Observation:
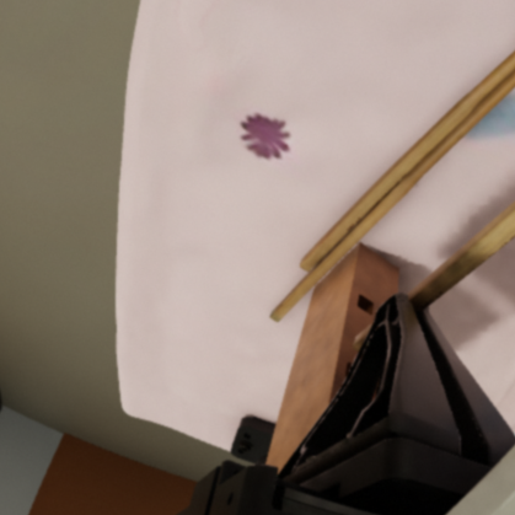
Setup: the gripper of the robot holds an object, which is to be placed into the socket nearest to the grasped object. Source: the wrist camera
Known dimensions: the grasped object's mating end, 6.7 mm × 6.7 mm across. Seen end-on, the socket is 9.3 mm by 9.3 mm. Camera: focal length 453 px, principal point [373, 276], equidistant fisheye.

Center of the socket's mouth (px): [355, 374]
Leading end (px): [359, 346]
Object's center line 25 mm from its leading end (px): [396, 316]
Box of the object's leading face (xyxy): [350, 336, 368, 356]
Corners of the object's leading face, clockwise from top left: [355, 336], [368, 345], [363, 356], [350, 348]
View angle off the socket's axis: 48°
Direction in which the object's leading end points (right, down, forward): [-0.56, 0.54, 0.62]
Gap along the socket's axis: 11.1 mm
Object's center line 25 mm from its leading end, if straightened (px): [400, 314]
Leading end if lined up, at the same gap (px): [371, 362]
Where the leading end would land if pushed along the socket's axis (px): [343, 359]
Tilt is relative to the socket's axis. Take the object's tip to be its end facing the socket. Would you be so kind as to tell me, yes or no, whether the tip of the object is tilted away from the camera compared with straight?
Yes
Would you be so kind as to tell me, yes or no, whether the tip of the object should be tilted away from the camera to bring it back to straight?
No
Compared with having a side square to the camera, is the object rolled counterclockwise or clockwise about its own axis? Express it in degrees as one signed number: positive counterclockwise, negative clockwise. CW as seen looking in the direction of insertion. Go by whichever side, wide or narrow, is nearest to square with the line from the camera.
23
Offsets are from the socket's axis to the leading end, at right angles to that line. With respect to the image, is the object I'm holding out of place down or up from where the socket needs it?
up
